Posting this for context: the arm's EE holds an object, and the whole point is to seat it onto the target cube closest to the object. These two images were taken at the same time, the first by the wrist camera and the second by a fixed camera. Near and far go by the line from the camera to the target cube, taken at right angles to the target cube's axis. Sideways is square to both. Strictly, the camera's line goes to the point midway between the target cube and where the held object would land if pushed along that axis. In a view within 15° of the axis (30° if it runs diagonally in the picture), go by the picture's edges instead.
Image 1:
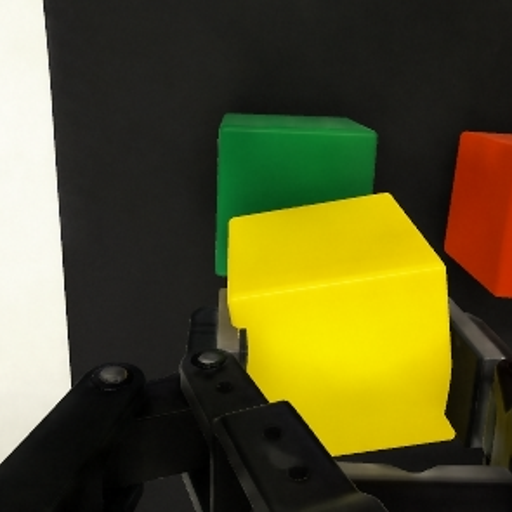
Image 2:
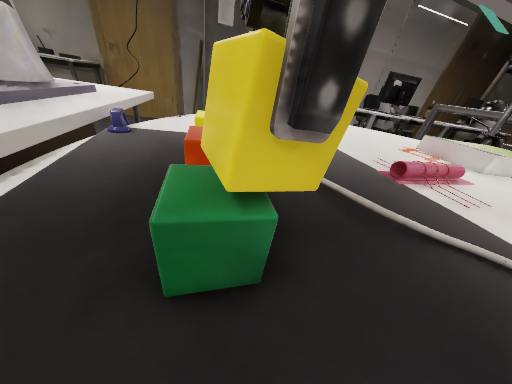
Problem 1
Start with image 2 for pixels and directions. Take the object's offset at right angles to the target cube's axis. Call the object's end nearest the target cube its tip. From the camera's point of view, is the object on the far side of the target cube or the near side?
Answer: The far side

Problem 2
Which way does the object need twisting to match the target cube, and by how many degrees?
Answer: Clockwise, 12°

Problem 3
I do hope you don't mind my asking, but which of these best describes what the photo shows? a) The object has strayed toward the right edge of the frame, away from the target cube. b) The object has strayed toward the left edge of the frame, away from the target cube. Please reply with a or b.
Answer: a

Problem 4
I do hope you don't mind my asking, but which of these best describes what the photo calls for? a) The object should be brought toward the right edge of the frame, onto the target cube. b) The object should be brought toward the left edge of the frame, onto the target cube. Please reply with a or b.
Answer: b

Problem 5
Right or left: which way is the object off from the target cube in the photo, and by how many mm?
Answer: Right, 18.7 mm

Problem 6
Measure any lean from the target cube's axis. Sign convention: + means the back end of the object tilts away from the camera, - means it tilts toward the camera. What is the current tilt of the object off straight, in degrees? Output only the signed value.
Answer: +2

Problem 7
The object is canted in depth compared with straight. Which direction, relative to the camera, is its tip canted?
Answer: Toward the camera

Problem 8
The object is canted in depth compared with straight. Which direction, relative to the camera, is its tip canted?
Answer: Toward the camera

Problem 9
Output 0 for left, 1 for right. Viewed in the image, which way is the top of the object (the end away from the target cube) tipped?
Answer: 1

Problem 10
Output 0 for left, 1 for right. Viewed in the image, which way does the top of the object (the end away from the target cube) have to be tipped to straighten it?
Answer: 0

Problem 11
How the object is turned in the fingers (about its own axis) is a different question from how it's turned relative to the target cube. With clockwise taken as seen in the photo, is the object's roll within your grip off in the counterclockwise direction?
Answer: Yes

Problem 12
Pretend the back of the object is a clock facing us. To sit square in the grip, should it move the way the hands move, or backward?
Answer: It should move the way the hands move, 12°.

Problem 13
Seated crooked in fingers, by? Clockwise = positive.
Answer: -12°
